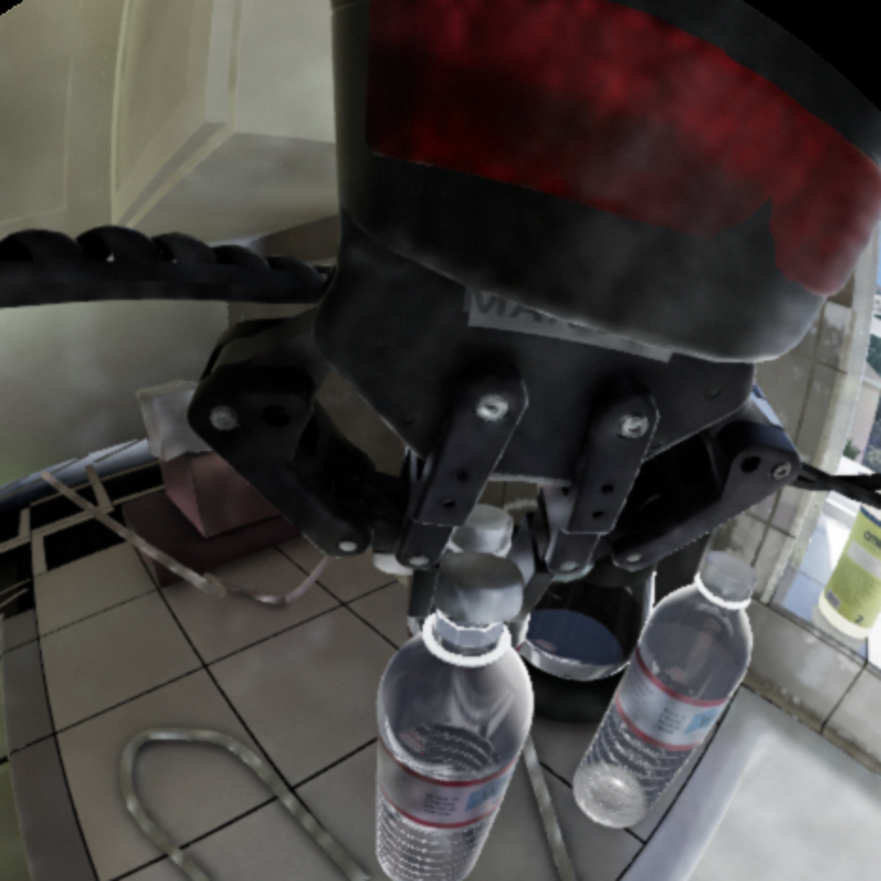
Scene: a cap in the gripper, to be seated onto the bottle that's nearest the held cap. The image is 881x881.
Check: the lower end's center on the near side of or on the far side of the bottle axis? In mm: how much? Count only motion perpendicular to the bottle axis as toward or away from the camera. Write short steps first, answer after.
Lower end at x=475, y=600, bottle at x=470, y=609
Gap along the axis ≈ 8.0 mm
Pushed straight on, it lands at x=472, y=619
Its miss has a component of 10.4 px to the near side
Scale that way ≈ 1.79 px/mm
Offset = 10.4 / 1.79 = 5.8 mm
Answer: 5.8 mm to the near side
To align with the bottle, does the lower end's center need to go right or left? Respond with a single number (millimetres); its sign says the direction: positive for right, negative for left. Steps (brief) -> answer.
Lower end at x=475, y=600, bottle at x=470, y=609
Gap along the axis ≈ 8.0 mm
Pushed straight on, it lands at x=472, y=619
Its miss has a component of 3.3 px right
Scale that way ≈ 2.96 px/mm
Offset = 3.3 / 2.96 = 1.1 mm
Answer: -1.1
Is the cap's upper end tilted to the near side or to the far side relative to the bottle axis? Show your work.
If it were straight, the cap would be seen about 55° from end-on
It's seen about 62° from end-on
Its upper end leans 62 - 55 = 7° to the far side, so its lower end points to the near side
Answer: Far side
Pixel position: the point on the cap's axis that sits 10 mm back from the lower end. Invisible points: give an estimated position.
x=479, y=572
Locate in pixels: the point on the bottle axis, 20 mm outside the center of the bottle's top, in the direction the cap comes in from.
x=477, y=558
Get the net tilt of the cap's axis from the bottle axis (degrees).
8
